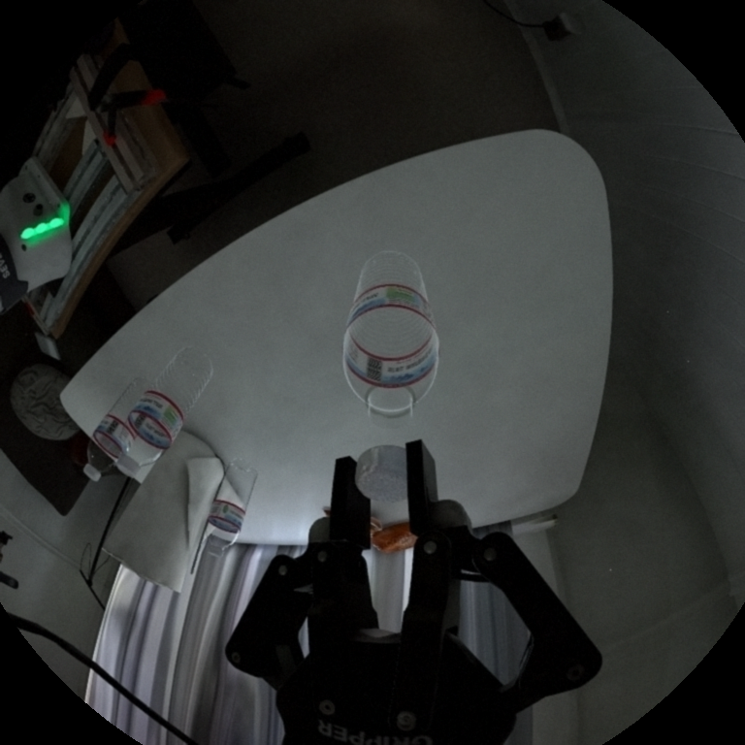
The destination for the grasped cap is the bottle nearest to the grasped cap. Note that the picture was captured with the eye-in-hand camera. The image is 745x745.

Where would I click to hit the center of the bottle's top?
[390, 414]
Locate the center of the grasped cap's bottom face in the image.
[388, 465]
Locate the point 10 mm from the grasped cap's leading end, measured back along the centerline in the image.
[387, 483]
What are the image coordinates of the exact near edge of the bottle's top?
[390, 398]
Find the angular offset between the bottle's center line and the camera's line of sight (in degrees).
46.6°
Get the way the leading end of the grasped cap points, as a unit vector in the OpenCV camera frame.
[0.09, -0.54, 0.84]
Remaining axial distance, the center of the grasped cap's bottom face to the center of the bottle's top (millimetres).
29.6 mm
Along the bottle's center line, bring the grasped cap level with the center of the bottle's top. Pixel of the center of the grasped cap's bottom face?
[389, 418]
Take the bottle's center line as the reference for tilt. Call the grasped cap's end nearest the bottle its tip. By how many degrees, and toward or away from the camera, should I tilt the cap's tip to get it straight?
5.8 degrees, toward the camera.
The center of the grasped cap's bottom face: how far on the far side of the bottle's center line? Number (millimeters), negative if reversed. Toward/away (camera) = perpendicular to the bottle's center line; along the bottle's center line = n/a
2.3
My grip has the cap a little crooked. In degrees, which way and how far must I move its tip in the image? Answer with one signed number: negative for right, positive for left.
2.2°
